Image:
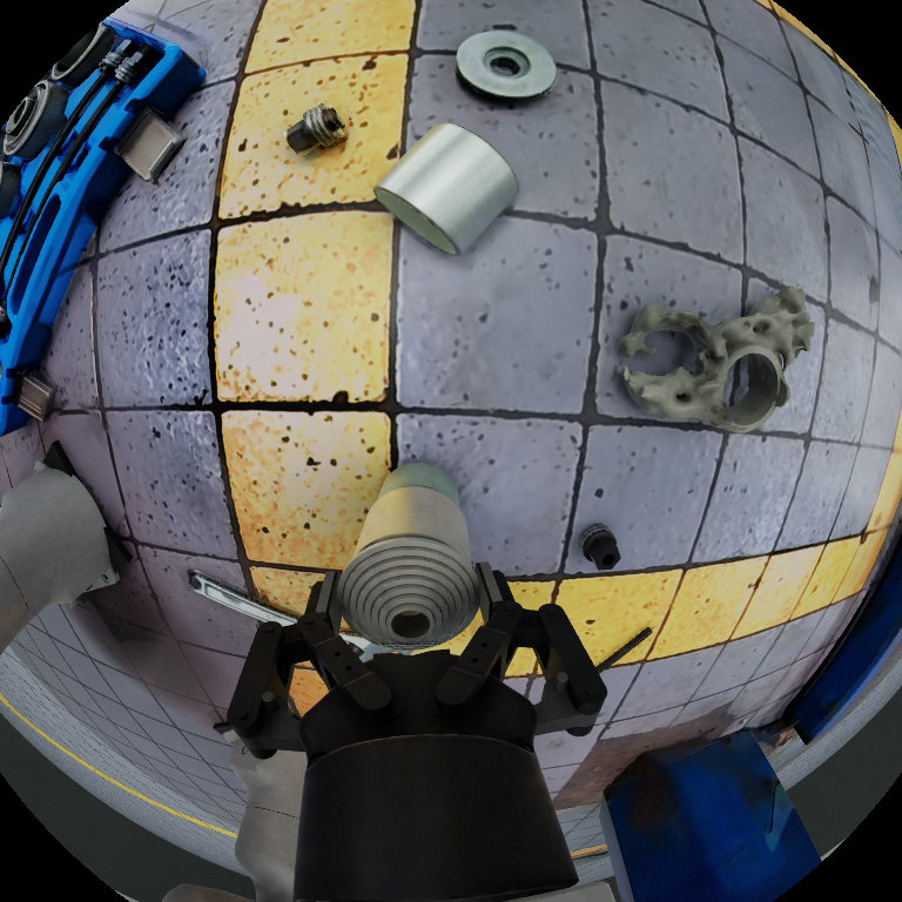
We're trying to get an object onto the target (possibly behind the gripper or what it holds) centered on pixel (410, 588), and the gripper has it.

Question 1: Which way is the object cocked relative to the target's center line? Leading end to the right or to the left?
left
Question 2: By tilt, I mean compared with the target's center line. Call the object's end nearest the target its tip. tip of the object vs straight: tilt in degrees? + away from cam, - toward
+2°
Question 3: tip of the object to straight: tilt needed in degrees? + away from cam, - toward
-2°
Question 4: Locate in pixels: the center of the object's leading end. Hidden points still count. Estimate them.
x=409, y=597
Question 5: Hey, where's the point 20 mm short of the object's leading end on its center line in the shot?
x=410, y=623
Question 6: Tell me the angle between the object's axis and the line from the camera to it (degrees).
39 degrees
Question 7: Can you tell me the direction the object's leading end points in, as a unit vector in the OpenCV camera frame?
[-0.12, -0.30, 0.95]
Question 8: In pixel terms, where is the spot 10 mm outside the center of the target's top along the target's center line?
x=409, y=600
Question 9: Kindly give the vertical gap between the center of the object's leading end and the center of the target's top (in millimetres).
7.5 mm
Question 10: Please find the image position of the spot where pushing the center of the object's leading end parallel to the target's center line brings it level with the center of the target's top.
x=409, y=588
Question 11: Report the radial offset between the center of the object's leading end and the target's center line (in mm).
0.2 mm
